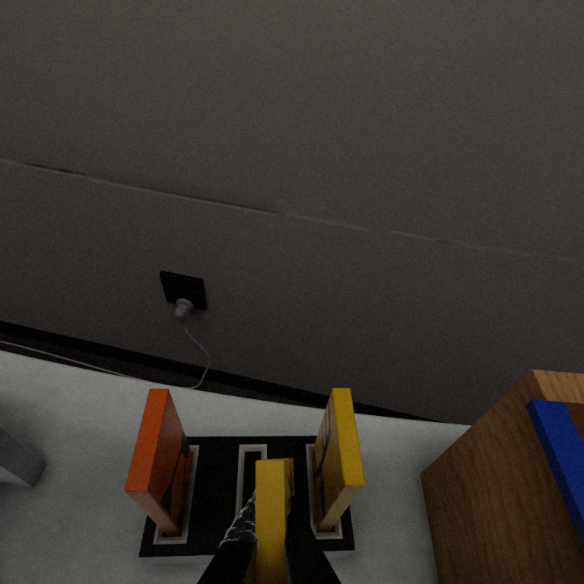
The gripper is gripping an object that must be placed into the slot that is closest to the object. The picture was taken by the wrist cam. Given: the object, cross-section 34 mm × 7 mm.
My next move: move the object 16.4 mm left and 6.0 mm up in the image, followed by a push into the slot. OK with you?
No. Swing the object's rear end 6 degrees right and 18 degrees up in the image, pivoting on its leading end. Then make that move, and slide it straight in.

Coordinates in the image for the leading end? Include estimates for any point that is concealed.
(287, 499)

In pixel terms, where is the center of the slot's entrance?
(251, 489)

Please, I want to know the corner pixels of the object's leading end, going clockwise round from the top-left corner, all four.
(278, 458), (293, 457), (296, 544), (280, 545)

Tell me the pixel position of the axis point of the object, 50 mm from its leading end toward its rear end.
(281, 516)

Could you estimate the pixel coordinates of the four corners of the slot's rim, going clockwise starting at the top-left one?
(242, 448), (263, 447), (262, 536), (238, 537)

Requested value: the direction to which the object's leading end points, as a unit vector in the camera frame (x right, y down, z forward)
[0.03, 0.41, 0.91]

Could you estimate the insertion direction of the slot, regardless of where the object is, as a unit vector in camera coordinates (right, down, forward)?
[-0.07, 0.68, 0.73]

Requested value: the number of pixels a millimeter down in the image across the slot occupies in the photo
2.3

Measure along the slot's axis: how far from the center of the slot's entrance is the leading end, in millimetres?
Unclear from nearly end-on: probably 3 to 24 mm. A side view would settle it.

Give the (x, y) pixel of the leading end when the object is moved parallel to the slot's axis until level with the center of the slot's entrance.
(286, 504)

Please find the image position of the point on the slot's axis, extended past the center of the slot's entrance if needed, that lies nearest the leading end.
(251, 484)

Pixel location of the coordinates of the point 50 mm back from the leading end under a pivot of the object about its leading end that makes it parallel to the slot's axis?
(296, 462)

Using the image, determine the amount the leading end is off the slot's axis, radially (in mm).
17.4 mm
